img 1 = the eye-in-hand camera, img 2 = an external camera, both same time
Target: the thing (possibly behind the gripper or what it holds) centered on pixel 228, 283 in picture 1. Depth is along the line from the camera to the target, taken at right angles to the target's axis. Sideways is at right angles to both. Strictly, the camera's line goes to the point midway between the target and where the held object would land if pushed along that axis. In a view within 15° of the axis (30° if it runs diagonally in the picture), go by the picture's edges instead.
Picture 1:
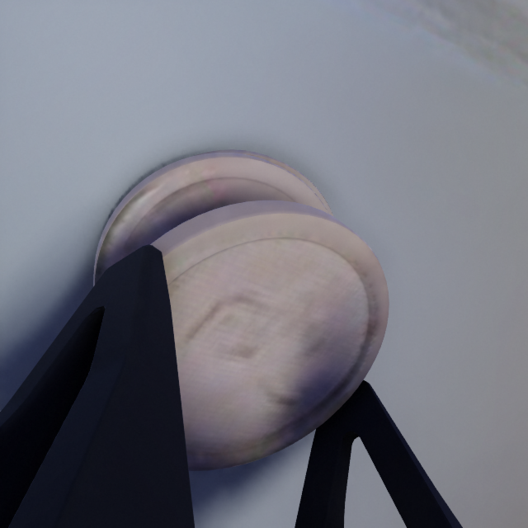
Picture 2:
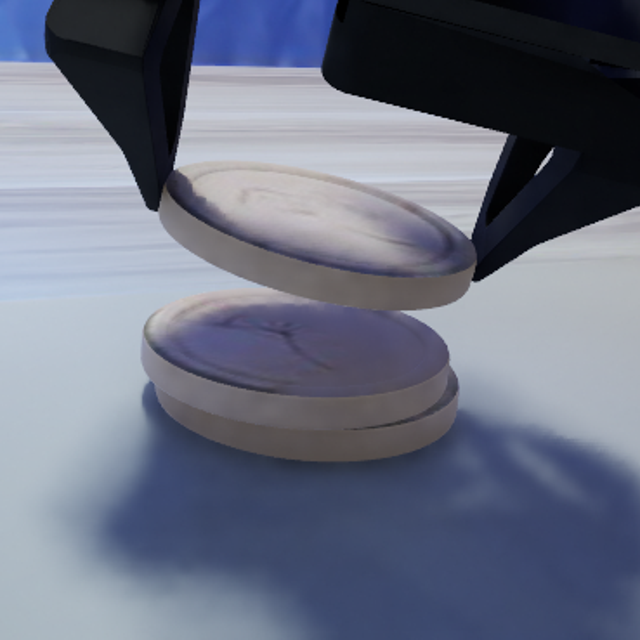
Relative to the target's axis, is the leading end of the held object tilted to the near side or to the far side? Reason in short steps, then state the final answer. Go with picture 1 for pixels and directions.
If it were straight, the held object would be seen about 34° from end-on
It's seen about 43° from end-on
Its back end leans 43 - 34 = 9° to the far side, so its leading end points to the near side
=> near side
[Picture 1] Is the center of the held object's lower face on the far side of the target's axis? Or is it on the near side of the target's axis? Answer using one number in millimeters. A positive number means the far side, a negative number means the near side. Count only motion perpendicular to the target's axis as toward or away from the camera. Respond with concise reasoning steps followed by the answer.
Picture 1: leading end at (246, 338), target at (228, 283)
Picture 2: leading end at (314, 245), target at (296, 334)
Let g be the gap along the axis, d the offset away from picture 1's camera, and s the offset to the right in picture 1
s ≈ -3.3 mm
In picture 1 it looks 15.1 mm out along the axis: 0.46 g + 0.89 d + 0.02 s = 15.1
In picture 2 it looks 22.4 mm out along the axis: 0.94 g - 0.13 d + 0.32 s = 22.4
Solving: g = 25.5 mm, d = 3.9 mm
=> 3.9
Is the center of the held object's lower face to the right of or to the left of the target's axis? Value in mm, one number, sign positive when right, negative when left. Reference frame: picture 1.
-3.3
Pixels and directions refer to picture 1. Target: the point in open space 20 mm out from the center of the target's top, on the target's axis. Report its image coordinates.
(245, 312)
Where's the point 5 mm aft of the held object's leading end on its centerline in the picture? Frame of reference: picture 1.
(253, 350)
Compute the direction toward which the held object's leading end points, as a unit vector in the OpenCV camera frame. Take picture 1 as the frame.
[-0.38, -0.46, 0.80]
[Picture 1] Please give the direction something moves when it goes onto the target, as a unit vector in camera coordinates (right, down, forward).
[-0.31, -0.35, 0.88]
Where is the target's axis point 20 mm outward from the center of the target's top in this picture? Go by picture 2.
(303, 260)
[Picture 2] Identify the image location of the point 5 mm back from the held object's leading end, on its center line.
(318, 226)
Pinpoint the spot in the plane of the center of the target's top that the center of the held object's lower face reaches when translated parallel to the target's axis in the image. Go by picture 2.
(305, 341)
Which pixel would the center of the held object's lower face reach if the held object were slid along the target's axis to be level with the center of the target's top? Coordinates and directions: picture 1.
(224, 298)
